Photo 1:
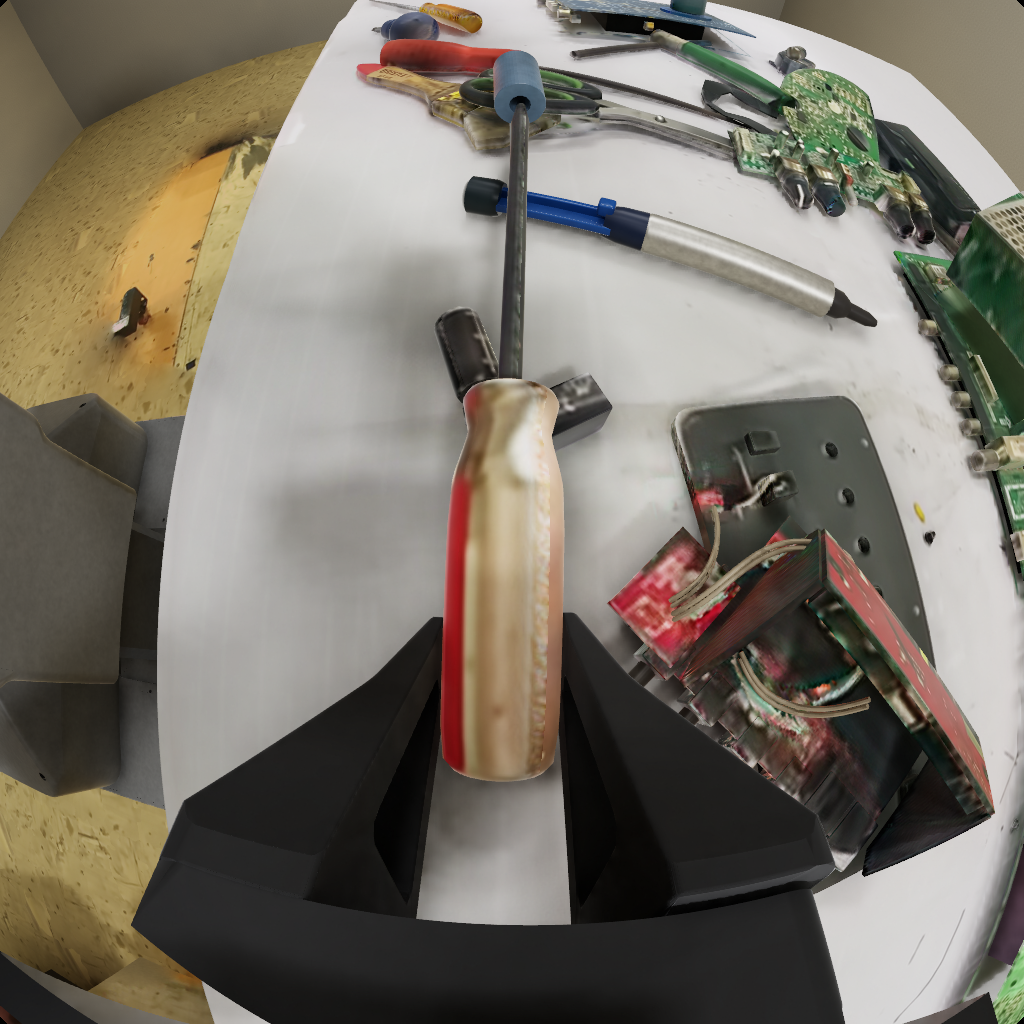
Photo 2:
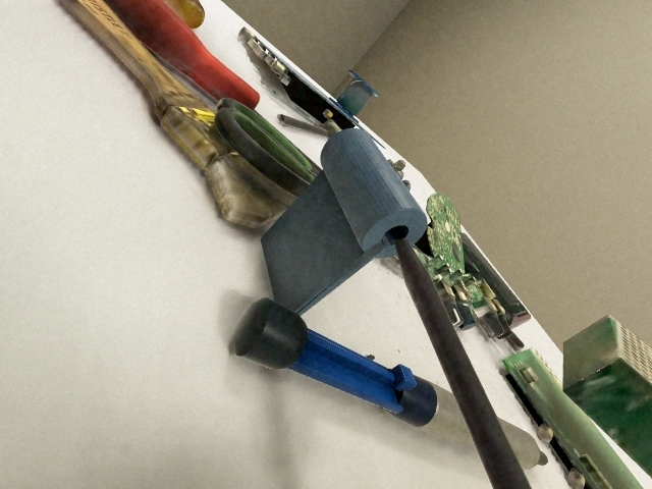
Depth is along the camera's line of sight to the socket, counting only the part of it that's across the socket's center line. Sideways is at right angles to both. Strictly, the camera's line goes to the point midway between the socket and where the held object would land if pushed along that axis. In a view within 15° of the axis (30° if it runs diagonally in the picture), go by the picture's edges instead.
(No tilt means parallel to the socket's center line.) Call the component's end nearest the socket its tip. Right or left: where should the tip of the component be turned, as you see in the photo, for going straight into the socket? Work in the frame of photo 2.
left

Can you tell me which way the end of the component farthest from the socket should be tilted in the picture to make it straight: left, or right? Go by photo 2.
Right
